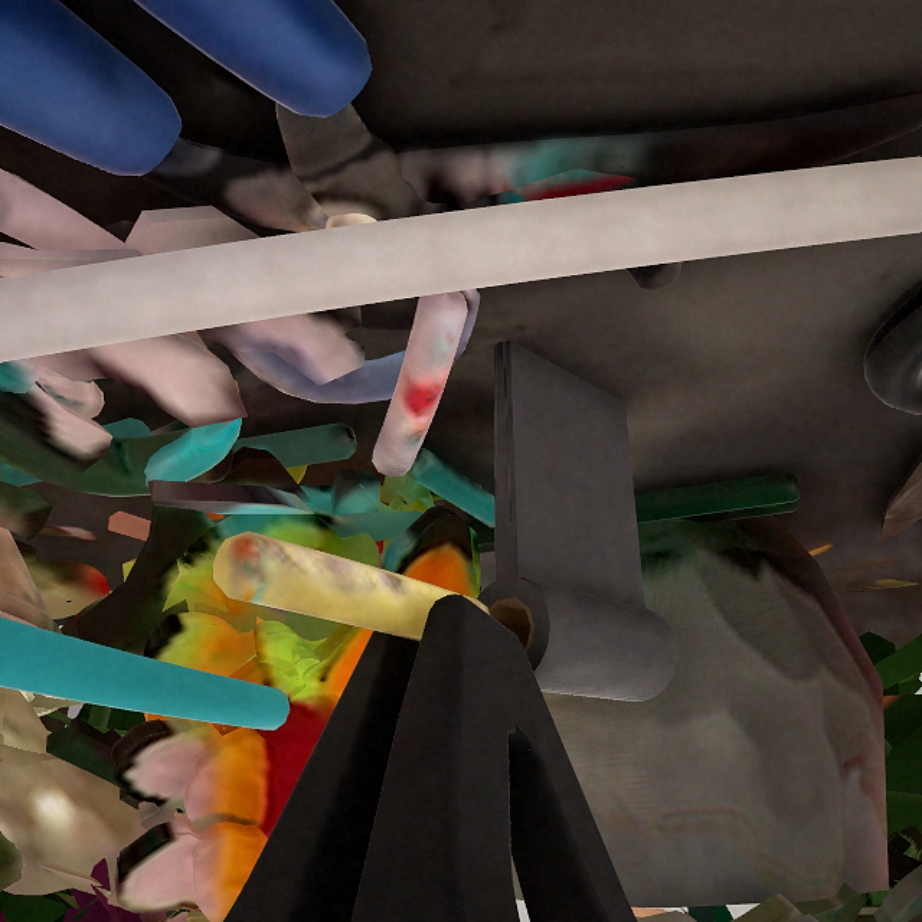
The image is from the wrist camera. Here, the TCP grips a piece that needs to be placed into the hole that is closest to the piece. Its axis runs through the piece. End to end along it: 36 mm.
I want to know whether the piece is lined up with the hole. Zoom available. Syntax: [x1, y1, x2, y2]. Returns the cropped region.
[230, 490, 640, 900]
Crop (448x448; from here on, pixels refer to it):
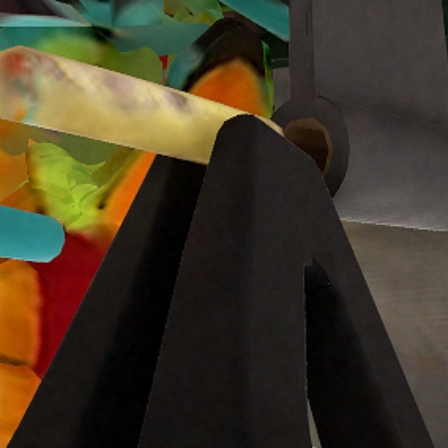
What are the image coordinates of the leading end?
(273, 151)
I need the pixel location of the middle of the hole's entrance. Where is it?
(302, 153)
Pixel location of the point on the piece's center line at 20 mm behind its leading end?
(135, 114)
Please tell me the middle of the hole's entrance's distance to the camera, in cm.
11.5 cm
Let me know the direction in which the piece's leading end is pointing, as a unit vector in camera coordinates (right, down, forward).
[0.67, 0.30, 0.67]
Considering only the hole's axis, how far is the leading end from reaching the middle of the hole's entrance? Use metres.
0.0070 m
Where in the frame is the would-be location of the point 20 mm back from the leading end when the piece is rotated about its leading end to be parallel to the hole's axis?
(135, 127)
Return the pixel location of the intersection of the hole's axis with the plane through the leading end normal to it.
(261, 146)
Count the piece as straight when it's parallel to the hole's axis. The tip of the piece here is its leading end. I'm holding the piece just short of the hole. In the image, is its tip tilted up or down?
Down
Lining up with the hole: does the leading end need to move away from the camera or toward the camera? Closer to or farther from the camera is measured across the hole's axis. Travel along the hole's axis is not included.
Away
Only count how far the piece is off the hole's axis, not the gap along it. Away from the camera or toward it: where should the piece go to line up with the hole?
Away from it
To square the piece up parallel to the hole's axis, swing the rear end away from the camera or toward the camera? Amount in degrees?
Toward, 1°
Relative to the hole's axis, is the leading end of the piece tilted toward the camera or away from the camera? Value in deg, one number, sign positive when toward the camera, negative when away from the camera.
1
